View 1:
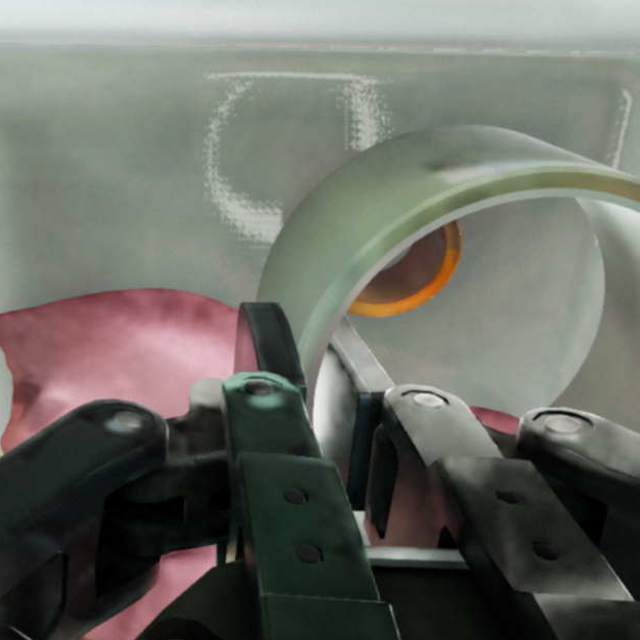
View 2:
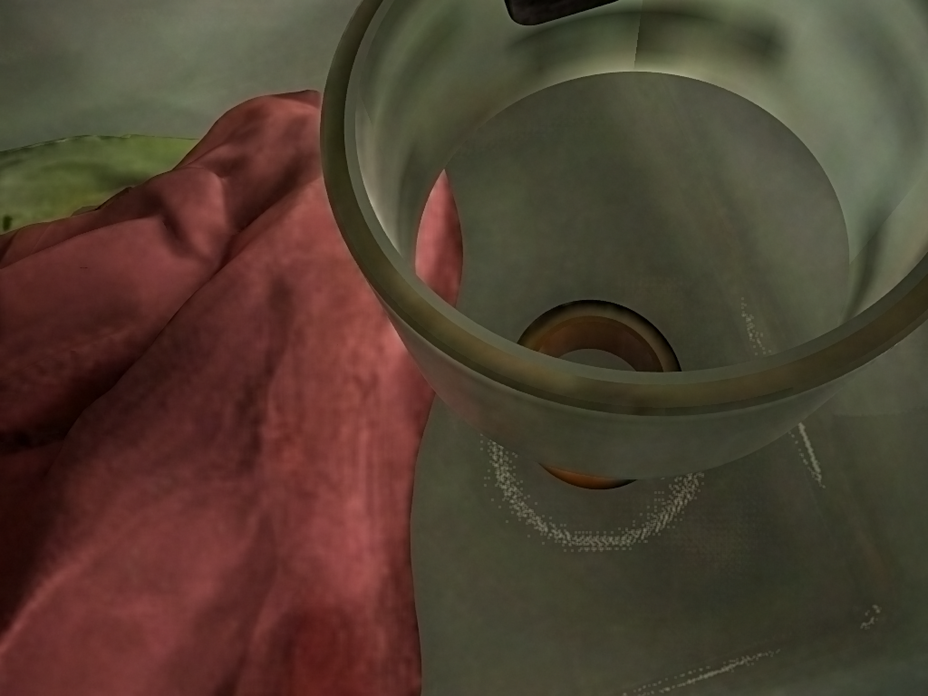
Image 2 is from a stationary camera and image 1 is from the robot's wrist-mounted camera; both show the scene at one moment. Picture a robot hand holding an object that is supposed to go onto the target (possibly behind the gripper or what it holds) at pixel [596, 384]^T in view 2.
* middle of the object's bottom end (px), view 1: [437, 312]
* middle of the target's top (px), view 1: [384, 249]
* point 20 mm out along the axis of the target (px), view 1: [403, 271]
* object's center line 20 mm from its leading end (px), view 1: [469, 347]
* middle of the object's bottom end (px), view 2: [625, 246]
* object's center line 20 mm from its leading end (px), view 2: [634, 190]
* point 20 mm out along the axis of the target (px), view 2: [598, 361]
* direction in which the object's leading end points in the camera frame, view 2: [0.12, 0.32, 0.94]
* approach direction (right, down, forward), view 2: [0.13, 0.31, 0.94]
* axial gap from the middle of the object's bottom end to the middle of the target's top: 65.5 mm
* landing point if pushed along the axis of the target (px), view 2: [609, 355]
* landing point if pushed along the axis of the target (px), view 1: [365, 231]
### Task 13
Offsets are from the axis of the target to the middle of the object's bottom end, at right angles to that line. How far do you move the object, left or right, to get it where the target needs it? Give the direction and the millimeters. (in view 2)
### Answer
2.3 mm left
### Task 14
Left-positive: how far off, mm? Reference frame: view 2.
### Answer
-2.3 mm
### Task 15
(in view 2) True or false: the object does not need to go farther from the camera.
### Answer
True
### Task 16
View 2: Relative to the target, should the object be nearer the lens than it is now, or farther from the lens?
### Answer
Nearer
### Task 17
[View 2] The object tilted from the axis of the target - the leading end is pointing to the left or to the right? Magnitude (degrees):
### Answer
1° left
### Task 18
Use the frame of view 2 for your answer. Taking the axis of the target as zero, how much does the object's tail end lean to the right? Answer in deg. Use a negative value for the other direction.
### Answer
1
